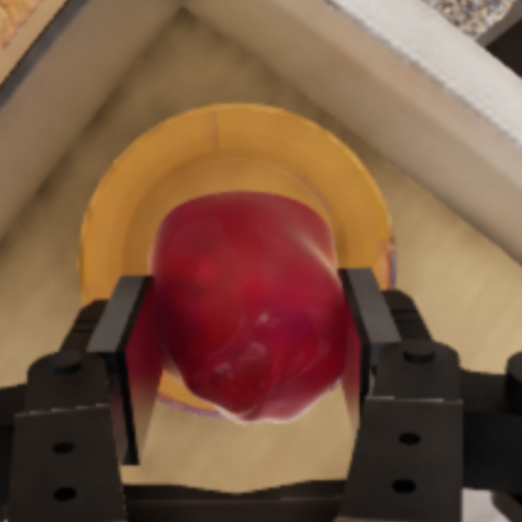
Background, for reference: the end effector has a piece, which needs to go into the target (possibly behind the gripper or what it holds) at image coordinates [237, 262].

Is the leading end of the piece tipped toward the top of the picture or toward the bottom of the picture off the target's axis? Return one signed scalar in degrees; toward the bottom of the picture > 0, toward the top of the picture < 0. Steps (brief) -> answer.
Leading end at (240, 267)
30 mm back along its center line: (260, 352)
If it were straight, that would be at (246, 269)
The difference has a component of 84.7 px toward the bottom of the picture
At about 5.37 px/mm, that's 84.7 / 5.37 = 15.8 mm
Its back end leans asin(15.8 / 30) = 32° that way, so its leading end points toward the top of the picture
=> -32
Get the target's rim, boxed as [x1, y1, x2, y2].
[86, 111, 387, 411]
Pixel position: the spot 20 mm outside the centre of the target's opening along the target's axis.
(241, 262)
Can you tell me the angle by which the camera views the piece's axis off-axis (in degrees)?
33°
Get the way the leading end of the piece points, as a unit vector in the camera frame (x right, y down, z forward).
[-0.15, -0.46, 0.88]
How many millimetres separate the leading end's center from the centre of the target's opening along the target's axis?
Hard to tell from nearly end-on: probably 15 to 36 mm. A look from the side would settle it.
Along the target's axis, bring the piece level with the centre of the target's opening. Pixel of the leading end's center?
(235, 266)
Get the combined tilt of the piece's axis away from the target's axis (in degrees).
32°
